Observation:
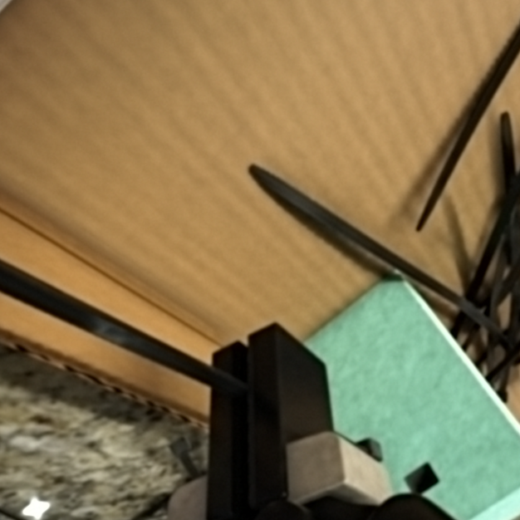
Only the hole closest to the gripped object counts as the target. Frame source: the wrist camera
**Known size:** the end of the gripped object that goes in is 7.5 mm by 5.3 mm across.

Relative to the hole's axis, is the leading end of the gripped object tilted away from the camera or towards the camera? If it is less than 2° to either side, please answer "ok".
towards

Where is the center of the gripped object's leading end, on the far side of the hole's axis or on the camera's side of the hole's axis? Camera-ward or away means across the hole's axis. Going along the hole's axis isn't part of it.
far side

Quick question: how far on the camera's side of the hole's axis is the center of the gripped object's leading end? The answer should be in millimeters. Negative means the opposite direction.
-3.5

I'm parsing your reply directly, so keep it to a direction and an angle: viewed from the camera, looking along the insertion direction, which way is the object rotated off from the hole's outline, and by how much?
clockwise 16°

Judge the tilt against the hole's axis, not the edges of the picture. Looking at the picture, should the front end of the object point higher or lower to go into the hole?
higher

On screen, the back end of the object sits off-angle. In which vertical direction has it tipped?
Up

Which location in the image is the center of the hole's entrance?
[421, 479]

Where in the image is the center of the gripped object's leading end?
[372, 456]

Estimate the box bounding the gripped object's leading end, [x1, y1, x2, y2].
[359, 443, 386, 469]

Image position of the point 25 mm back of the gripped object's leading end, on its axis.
[325, 431]

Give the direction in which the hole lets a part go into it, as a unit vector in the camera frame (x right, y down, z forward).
[0.51, 0.39, 0.76]

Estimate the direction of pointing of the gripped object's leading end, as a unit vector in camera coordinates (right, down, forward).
[0.53, 0.44, 0.72]

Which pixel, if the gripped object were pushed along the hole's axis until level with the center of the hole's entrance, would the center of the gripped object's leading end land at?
[412, 473]

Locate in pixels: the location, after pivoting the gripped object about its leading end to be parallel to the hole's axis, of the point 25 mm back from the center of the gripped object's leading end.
[327, 437]
